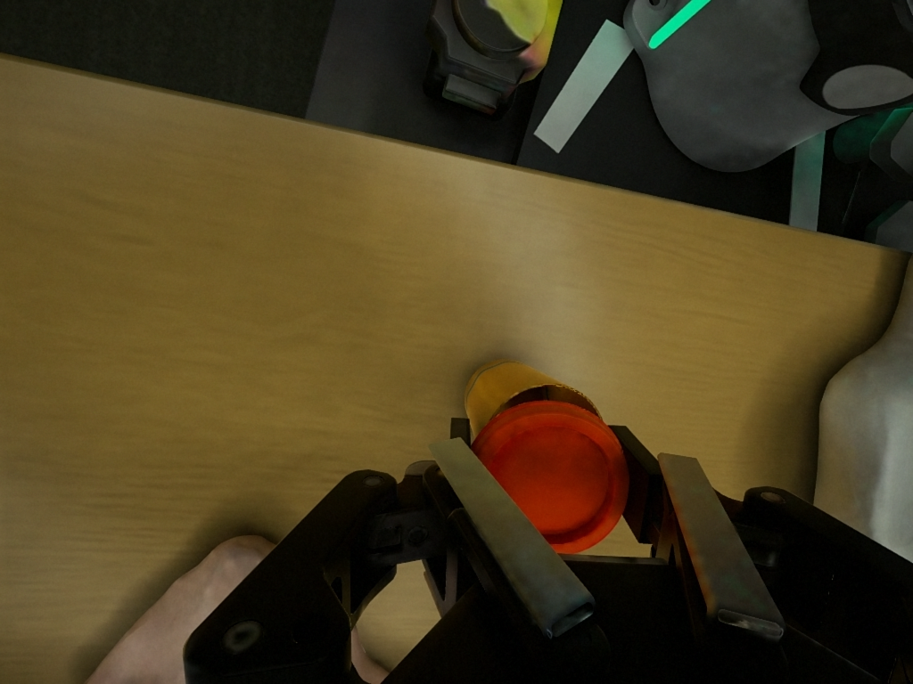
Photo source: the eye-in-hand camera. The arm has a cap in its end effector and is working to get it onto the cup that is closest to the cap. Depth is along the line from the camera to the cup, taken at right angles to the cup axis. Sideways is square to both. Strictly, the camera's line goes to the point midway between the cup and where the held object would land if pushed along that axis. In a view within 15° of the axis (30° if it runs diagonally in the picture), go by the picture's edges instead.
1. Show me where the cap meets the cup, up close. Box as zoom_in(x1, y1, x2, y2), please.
zoom_in(400, 350, 670, 620)
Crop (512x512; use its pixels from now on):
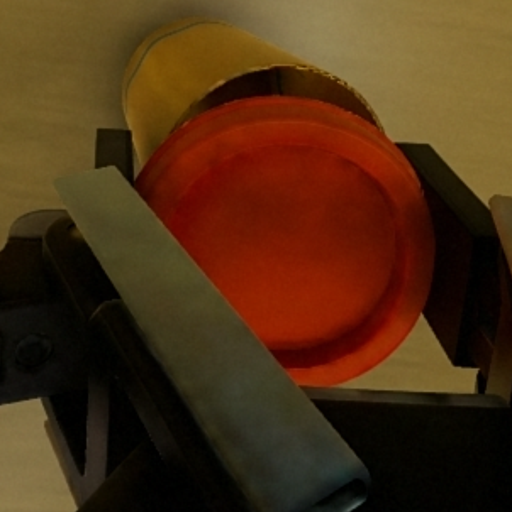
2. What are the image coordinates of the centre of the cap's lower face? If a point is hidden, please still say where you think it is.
[274, 239]
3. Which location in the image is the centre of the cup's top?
[278, 183]
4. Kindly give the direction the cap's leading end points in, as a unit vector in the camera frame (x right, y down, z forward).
[-0.03, -0.19, 0.98]
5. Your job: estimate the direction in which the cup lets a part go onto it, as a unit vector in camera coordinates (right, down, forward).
[-0.22, -0.13, 0.97]
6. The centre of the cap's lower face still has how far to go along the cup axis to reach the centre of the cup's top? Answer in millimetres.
7.2 mm
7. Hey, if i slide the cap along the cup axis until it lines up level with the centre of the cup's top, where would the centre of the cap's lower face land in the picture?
[258, 222]
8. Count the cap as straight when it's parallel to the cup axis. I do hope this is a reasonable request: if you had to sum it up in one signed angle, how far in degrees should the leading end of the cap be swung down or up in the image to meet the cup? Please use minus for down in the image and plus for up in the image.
-10°
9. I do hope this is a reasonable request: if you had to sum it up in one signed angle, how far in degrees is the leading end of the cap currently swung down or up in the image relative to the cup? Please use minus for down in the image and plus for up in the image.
+10°
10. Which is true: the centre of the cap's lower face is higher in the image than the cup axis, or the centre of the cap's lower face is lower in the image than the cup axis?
Lower
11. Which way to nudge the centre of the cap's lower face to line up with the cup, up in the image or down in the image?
Up
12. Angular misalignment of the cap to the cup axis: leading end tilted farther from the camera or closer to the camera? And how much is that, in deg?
Farther, 6°
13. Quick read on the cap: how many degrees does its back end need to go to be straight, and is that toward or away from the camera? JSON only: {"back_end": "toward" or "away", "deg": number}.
{"back_end": "away", "deg": 6}
